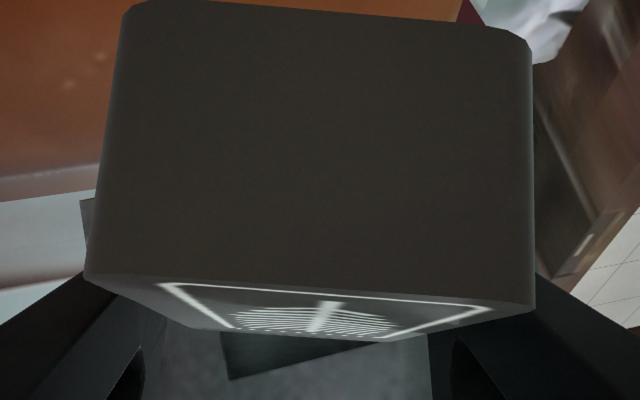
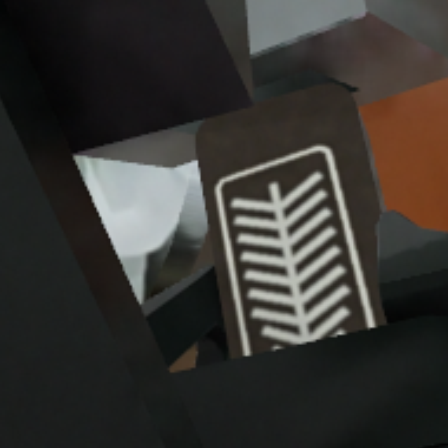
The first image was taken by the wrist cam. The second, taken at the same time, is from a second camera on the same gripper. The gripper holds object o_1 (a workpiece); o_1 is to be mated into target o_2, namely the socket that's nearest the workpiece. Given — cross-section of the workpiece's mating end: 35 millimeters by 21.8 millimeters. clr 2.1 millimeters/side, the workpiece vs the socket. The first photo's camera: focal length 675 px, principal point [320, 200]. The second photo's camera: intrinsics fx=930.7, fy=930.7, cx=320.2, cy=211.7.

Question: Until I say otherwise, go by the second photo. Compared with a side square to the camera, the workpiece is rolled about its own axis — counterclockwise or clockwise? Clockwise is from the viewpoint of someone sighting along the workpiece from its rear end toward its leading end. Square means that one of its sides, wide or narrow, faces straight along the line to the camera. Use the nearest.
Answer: counterclockwise

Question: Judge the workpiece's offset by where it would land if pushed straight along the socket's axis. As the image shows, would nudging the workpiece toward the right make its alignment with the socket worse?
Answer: Yes

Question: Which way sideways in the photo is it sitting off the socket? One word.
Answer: right

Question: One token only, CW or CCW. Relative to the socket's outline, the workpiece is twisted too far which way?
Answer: CW

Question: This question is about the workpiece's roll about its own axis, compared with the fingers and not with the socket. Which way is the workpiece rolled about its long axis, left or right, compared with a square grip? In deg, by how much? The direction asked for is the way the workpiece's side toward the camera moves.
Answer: 1 degree right

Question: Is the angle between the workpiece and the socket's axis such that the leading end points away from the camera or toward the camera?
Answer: away

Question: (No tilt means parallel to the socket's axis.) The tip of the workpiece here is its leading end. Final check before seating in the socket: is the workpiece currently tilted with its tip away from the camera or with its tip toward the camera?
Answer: It is tilted with its tip 7° away from the camera.

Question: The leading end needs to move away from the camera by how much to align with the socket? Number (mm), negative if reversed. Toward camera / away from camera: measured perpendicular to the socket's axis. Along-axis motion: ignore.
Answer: -0.1
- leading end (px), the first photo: [295, 275]
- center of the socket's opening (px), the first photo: [317, 285]
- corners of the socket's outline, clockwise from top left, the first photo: [199, 243], [396, 200], [436, 327], [228, 381]
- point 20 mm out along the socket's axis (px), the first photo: [327, 255]
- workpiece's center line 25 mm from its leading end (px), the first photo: [298, 253]
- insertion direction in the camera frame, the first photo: [-0.08, 0.36, 0.93]
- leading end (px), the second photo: [279, 116]
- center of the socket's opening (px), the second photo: [258, 107]
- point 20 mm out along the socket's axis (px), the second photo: [276, 195]
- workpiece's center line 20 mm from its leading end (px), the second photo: [298, 201]
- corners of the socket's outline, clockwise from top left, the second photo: [150, 125], [309, 69], [361, 89], [215, 138]
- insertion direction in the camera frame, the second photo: [-0.21, -0.97, 0.14]
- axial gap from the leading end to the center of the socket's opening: 2.9 mm
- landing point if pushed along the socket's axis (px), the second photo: [277, 103]
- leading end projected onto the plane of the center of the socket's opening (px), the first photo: [295, 279]

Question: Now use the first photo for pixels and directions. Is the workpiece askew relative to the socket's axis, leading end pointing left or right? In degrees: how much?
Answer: 2 degrees right
